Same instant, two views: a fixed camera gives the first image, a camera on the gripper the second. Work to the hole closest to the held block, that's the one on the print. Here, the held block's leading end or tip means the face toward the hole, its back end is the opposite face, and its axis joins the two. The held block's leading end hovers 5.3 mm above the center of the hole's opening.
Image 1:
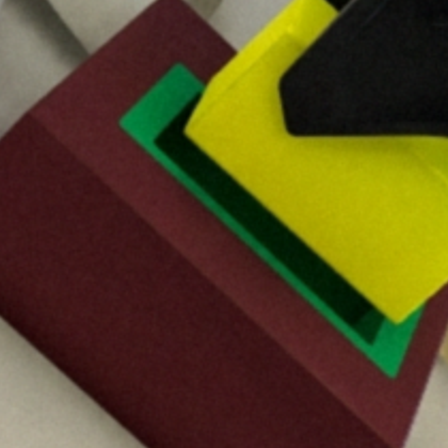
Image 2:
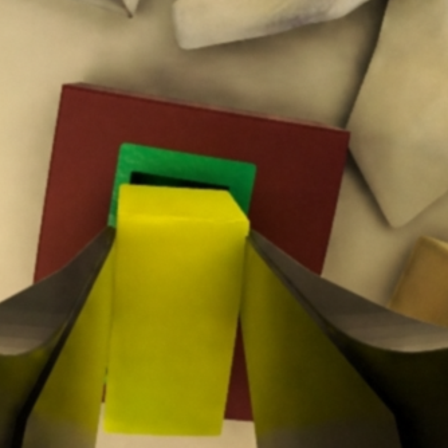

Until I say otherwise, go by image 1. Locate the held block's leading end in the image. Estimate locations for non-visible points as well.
(301, 201)

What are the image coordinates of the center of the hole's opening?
(282, 215)

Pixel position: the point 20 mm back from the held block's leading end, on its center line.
(368, 140)

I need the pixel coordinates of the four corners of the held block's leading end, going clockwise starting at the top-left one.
(209, 80), (408, 263), (395, 327), (180, 133)

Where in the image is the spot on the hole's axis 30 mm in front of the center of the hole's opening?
(379, 124)

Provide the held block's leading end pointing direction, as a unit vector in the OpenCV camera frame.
[-0.72, 0.64, 0.27]

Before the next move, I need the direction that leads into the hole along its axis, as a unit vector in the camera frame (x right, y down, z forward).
[-0.70, 0.64, 0.33]

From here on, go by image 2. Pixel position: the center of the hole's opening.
(166, 280)

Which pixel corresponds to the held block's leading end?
(165, 287)

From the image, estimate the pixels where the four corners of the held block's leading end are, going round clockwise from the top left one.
(119, 182), (228, 189), (206, 378), (106, 374)

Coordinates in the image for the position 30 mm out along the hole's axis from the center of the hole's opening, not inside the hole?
(167, 321)

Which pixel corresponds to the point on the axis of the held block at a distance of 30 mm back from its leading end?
(173, 335)

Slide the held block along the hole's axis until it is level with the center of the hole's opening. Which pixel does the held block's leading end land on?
(165, 281)

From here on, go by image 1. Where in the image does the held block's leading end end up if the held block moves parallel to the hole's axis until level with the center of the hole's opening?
(284, 217)

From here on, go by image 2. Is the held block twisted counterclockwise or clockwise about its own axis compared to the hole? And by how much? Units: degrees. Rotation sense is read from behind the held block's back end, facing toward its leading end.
counterclockwise, 5.2°

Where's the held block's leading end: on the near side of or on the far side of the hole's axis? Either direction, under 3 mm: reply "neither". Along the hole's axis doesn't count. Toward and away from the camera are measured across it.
neither

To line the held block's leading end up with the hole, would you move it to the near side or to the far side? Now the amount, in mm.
near side, 0.5 mm

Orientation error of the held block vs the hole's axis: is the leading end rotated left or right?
left

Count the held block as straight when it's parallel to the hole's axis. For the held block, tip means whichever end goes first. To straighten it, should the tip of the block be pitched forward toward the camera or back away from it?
The tip should be pitched back away from the camera.

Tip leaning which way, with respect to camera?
Toward the camera.
